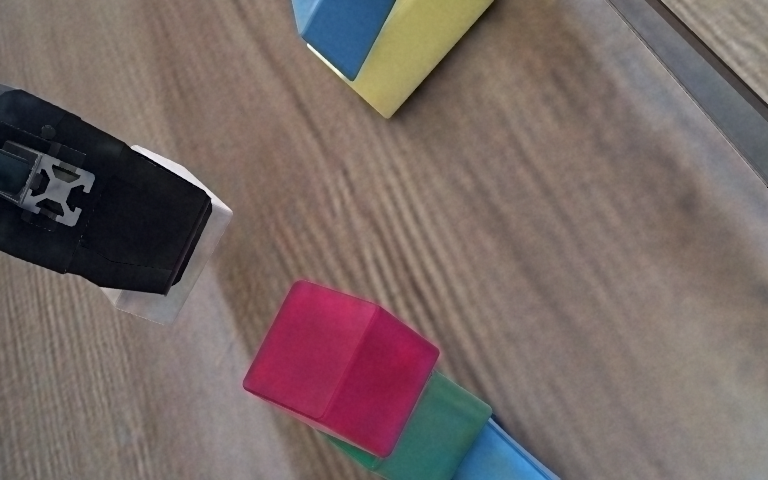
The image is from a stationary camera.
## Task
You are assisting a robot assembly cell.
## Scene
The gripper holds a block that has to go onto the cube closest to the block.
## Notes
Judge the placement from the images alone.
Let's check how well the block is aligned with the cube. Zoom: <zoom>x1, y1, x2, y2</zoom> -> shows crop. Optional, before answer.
<zoom>10, 10, 440, 440</zoom>
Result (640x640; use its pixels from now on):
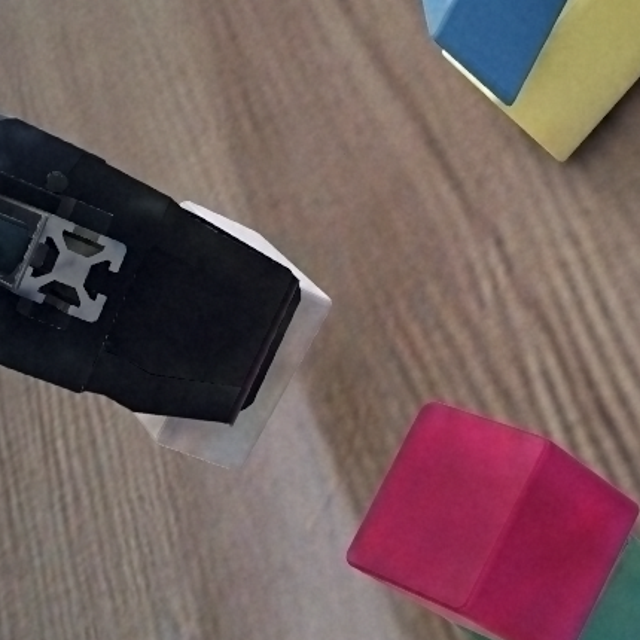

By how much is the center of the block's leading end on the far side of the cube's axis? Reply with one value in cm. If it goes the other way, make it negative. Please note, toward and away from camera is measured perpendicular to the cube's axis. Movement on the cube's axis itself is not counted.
+1.70

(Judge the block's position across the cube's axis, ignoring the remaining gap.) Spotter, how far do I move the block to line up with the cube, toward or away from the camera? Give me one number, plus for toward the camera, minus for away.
+17.0 mm

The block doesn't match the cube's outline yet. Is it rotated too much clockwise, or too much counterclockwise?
It's rotated too much clockwise.

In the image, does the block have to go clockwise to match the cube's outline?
No.

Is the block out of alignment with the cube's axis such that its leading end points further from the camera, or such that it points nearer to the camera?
Nearer

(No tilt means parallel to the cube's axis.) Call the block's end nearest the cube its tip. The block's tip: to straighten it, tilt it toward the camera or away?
Away, by 8°.

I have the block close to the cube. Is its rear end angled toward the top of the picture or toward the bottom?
Bottom

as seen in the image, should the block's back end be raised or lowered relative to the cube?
it should be raised.

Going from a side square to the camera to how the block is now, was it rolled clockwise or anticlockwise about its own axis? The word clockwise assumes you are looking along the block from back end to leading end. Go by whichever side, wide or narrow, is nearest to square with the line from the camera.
Clockwise

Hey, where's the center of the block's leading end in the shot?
(251, 349)

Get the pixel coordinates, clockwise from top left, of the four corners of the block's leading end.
(260, 232), (337, 302), (242, 476), (174, 392)

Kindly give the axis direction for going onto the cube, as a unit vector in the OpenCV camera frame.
[0.56, 0.42, 0.71]

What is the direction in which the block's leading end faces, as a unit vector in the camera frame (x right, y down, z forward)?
[0.72, 0.33, 0.61]

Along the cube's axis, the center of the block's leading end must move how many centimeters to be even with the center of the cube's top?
3.44 cm

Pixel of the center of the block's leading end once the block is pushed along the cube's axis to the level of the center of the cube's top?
(394, 437)
